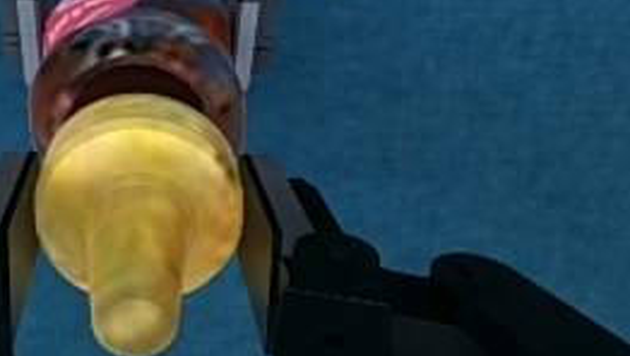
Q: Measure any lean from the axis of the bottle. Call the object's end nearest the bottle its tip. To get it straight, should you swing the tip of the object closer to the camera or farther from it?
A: farther
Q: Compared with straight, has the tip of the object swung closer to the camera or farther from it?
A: closer
